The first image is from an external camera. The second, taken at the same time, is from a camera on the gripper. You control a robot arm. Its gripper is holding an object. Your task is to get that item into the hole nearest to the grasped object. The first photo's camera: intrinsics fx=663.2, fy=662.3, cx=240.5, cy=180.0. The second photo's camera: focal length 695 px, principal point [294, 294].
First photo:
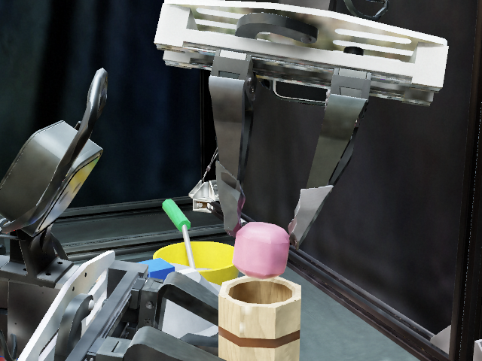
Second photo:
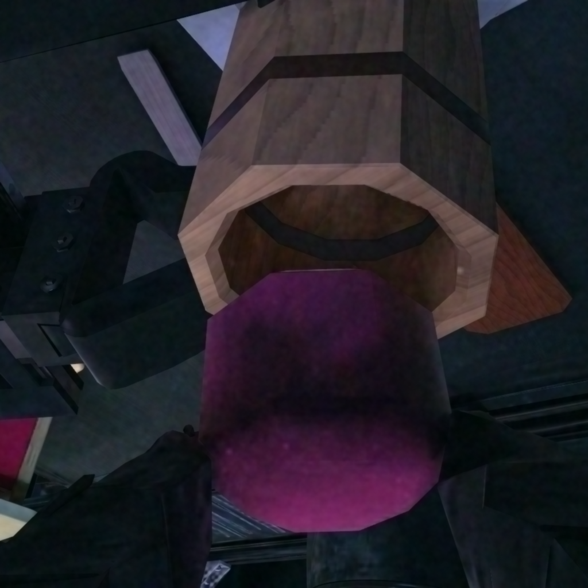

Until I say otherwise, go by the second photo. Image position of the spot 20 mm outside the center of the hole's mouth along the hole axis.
[325, 404]
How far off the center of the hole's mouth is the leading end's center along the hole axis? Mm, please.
8.5 mm
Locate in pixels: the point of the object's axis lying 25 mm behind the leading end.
[328, 498]
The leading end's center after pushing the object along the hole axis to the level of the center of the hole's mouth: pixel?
[323, 265]
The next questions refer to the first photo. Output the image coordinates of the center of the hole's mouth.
[260, 290]
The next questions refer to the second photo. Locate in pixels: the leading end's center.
[318, 316]
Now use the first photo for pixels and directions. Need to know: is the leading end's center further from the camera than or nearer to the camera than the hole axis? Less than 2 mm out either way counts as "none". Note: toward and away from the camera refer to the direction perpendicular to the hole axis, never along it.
further
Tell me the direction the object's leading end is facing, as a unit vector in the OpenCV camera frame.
[-0.15, 0.97, 0.18]
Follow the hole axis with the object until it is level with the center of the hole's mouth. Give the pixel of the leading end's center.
[257, 288]
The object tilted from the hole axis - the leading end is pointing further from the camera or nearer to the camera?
nearer
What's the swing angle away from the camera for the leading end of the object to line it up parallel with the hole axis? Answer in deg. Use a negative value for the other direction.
3
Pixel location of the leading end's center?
[258, 273]
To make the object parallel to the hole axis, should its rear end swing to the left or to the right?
left
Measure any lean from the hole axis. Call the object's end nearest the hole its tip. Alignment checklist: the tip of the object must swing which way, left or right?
right
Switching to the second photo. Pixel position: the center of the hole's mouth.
[337, 276]
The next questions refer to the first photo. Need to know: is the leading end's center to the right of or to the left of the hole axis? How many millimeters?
left, 1.6 mm
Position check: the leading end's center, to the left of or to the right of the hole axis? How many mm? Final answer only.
left, 1.6 mm
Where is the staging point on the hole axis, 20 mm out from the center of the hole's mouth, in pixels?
[261, 253]
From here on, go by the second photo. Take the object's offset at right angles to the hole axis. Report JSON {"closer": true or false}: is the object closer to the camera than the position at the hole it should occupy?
{"closer": true}
